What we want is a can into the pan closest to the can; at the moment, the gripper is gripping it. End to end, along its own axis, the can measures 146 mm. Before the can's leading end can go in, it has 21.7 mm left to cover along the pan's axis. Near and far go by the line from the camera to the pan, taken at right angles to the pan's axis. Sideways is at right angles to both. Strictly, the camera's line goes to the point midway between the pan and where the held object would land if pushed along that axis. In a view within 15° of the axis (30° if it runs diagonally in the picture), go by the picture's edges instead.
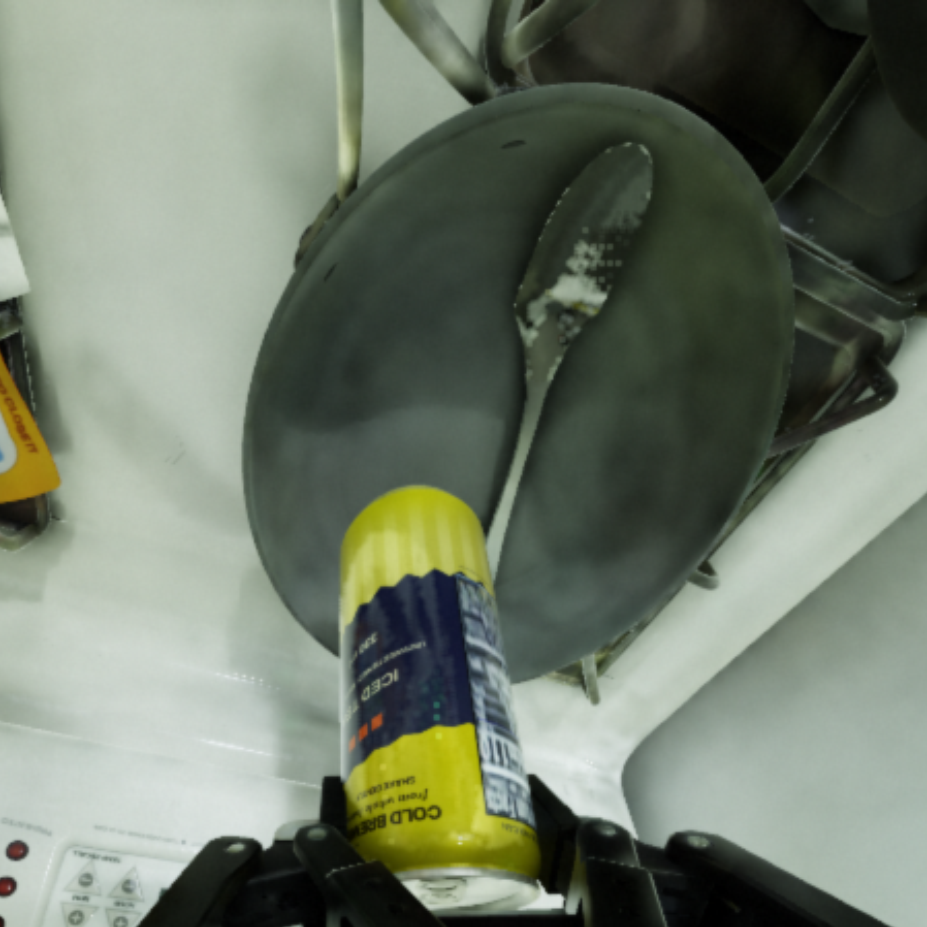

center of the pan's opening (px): (488, 504)
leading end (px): (409, 540)
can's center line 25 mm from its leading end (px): (413, 585)
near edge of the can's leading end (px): (393, 486)
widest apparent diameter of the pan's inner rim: 617 px
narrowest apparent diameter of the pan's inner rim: 479 px
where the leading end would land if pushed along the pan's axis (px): (406, 514)
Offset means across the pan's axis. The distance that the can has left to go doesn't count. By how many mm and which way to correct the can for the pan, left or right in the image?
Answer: 33.2 mm right
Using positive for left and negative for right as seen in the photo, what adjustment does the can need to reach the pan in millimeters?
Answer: -33.2 mm
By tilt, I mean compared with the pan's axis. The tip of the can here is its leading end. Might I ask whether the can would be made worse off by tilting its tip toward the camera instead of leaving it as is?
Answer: Yes
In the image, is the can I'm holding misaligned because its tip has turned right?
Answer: Yes
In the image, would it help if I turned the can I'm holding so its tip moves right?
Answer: No
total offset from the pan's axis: 34.1 mm
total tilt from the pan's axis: 11.5 deg
